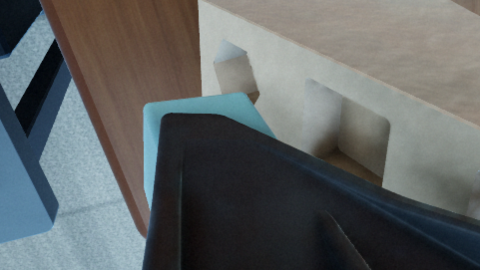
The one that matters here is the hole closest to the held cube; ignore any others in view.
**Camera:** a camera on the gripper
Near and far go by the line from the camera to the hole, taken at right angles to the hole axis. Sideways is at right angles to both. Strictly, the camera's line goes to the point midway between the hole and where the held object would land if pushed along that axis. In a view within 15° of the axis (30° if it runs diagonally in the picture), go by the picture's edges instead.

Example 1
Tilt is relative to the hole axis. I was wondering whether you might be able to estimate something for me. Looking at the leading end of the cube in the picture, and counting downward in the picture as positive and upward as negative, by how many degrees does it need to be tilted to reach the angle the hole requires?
-12°
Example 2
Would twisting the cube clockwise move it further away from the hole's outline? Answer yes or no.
Yes
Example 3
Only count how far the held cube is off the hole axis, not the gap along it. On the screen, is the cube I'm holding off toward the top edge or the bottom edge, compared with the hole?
top
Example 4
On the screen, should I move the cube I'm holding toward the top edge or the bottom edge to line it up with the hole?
bottom
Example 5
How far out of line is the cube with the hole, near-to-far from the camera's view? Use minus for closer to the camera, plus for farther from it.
-3.3 mm
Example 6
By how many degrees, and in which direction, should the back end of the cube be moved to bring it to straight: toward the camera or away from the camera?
7°, toward the camera
